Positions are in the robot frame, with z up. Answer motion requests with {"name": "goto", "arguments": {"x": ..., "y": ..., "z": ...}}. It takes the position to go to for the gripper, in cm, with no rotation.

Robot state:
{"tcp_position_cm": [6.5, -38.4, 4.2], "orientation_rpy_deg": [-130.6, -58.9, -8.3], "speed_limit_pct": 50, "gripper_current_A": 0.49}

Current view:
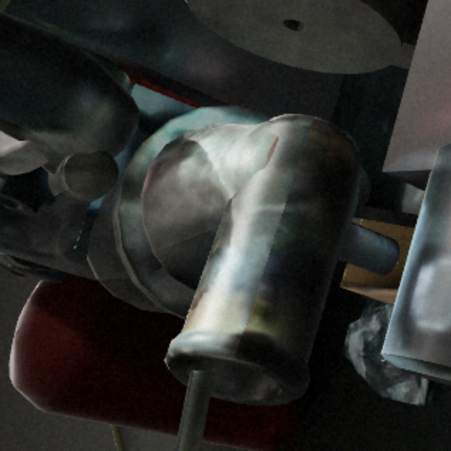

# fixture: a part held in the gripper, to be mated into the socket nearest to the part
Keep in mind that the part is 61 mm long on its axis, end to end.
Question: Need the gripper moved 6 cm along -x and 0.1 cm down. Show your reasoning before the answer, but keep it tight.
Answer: Now at [6.5, -38.4, 4.2]
Move by [-6.0, 0.0, -0.1]
x: 6.5 - 6.0 = 0.5
y: -38.4 + 0.0 = -38.4
z: 4.2 - 0.1 = 4.1
Answer: {"name": "goto", "arguments": {"x": 0.5, "y": -38.4, "z": 4.1}}
